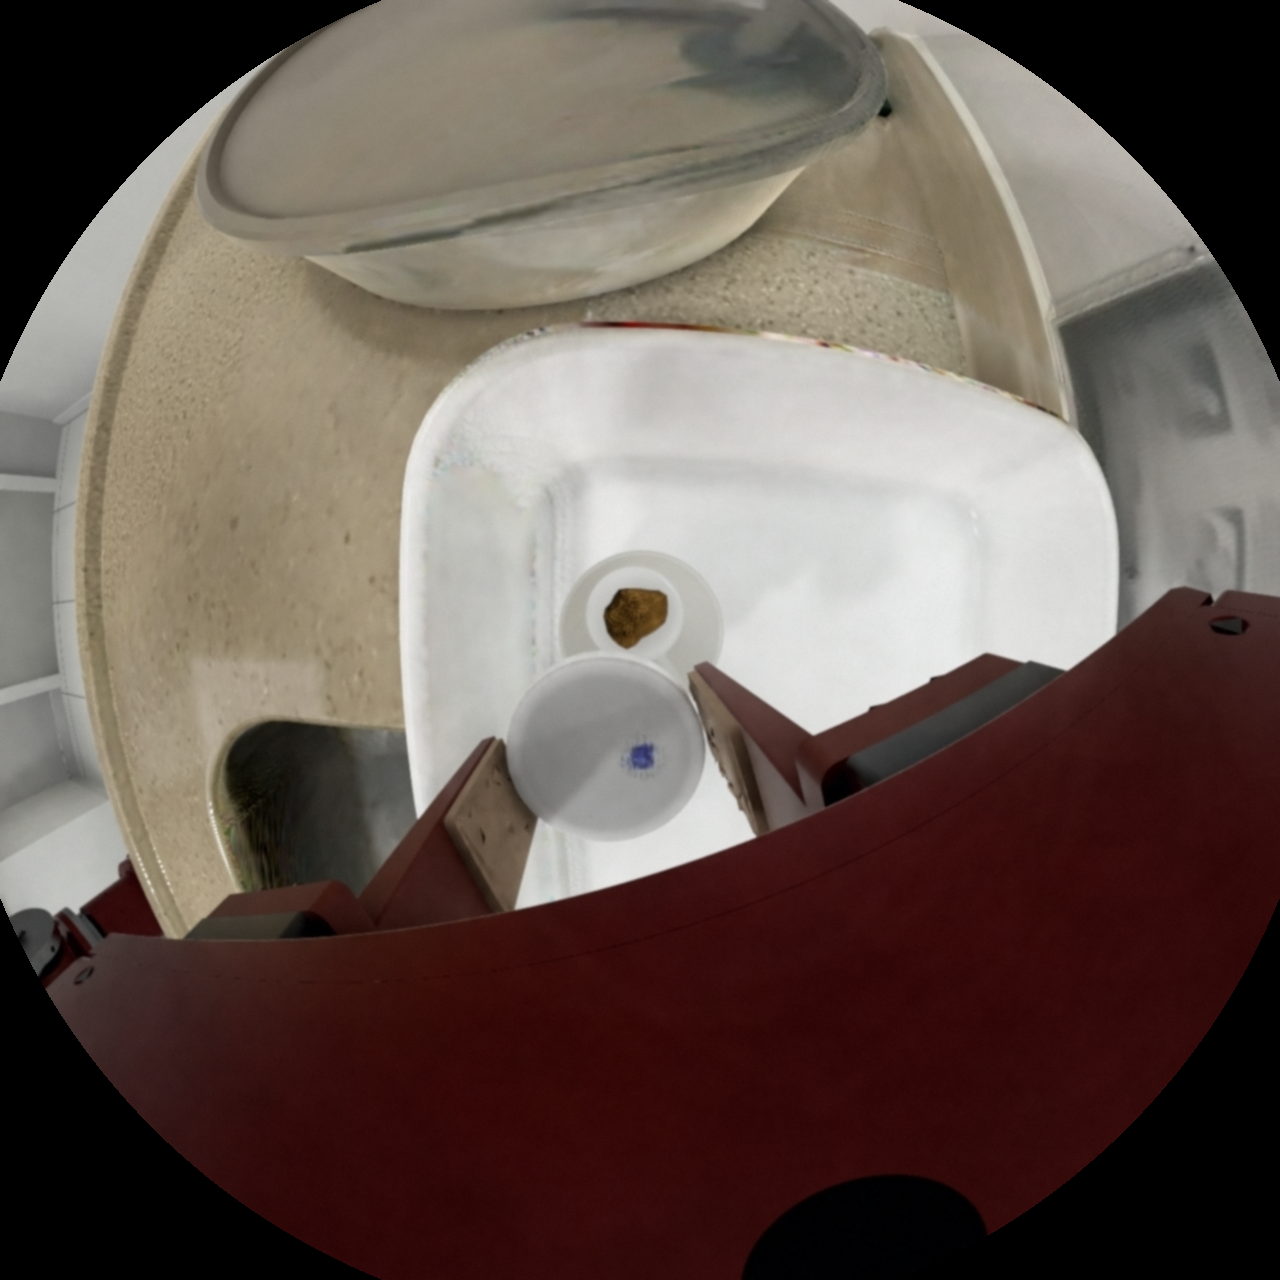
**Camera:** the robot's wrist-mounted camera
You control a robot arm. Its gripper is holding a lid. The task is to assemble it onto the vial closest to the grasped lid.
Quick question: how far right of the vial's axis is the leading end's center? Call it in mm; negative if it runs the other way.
-8.6

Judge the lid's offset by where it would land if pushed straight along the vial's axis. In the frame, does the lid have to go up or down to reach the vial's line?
It has to go up in the frame.

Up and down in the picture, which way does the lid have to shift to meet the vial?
Up
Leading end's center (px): [606, 743]
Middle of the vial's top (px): [641, 634]
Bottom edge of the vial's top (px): [641, 715]
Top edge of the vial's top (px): [641, 549]
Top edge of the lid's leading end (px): [604, 649]
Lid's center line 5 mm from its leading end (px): [605, 751]
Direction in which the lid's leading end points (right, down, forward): [-0.05, -0.13, 0.99]

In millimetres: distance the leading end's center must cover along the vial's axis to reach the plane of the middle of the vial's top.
Hard to tell from nearly end-on: probably 4 to 16 mm. A side view would help.
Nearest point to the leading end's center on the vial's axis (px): [643, 638]
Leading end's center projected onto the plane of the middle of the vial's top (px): [607, 732]
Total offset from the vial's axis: 25.7 mm
